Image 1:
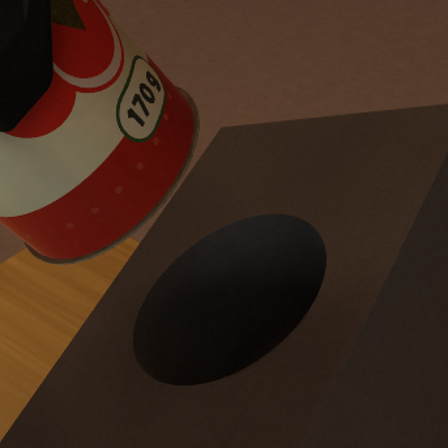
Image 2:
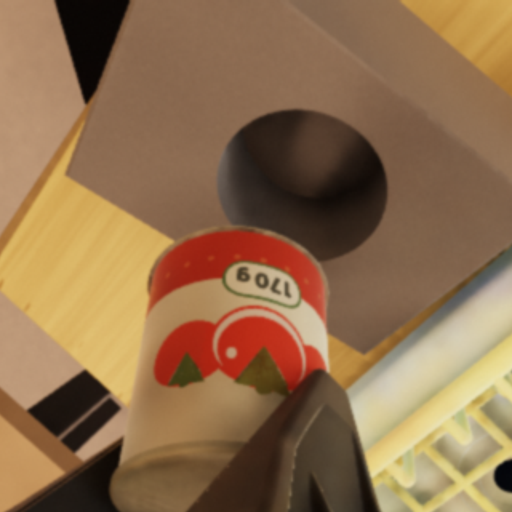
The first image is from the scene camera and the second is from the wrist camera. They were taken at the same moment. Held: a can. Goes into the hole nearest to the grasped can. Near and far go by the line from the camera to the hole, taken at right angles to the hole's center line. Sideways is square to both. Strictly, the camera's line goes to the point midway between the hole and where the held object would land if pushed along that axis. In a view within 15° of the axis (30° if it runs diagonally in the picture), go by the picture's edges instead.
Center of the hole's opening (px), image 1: (226, 293)
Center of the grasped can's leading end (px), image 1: (107, 169)
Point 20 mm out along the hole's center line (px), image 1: (178, 230)
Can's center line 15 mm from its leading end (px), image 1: (60, 125)
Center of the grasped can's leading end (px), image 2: (238, 297)
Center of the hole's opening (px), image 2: (300, 194)
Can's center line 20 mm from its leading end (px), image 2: (234, 358)
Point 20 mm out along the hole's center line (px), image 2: (288, 238)
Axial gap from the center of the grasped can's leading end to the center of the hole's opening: 34 mm
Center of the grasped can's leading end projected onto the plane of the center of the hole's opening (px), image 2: (263, 218)
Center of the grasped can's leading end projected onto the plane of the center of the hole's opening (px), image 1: (191, 277)
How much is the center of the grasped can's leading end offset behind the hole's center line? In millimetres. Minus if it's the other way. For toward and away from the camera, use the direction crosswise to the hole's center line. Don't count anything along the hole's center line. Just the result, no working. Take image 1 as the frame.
13
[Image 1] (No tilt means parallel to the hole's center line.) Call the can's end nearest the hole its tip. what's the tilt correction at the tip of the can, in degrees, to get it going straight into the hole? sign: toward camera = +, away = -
+7°
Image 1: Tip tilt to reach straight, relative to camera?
7° toward the camera.
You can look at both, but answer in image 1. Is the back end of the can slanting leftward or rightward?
It slants leftward.
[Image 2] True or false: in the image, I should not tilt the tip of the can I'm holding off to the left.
True
